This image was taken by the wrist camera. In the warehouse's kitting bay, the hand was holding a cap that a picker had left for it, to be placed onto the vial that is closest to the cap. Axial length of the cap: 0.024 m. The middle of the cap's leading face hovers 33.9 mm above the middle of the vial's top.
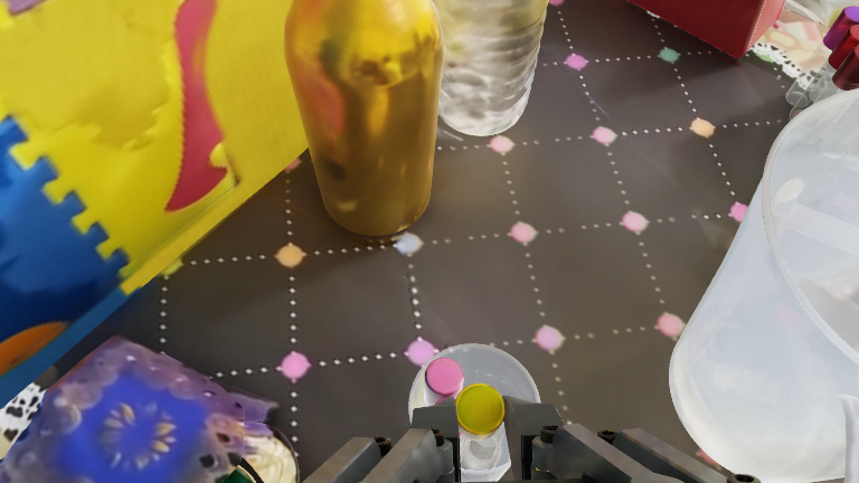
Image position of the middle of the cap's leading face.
[477, 416]
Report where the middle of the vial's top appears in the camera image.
[488, 431]
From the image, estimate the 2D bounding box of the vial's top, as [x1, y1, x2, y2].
[473, 416, 503, 447]
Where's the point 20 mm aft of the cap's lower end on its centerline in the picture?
[479, 409]
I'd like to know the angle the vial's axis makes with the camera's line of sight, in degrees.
16°
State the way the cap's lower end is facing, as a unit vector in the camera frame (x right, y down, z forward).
[0.03, 0.36, 0.93]
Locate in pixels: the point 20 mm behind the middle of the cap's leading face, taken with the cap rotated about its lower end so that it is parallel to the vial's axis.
[482, 398]
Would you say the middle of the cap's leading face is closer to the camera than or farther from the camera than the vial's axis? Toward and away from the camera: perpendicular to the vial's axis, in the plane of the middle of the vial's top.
Closer
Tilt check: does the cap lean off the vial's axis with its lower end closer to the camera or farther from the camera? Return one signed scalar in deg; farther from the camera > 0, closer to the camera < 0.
+11
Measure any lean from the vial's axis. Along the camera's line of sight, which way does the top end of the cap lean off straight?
Toward the camera
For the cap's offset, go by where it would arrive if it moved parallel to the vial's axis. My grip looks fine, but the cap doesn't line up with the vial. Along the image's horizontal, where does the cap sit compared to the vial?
To the left of it.
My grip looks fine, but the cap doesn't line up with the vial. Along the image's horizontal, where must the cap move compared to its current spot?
To the right of it.
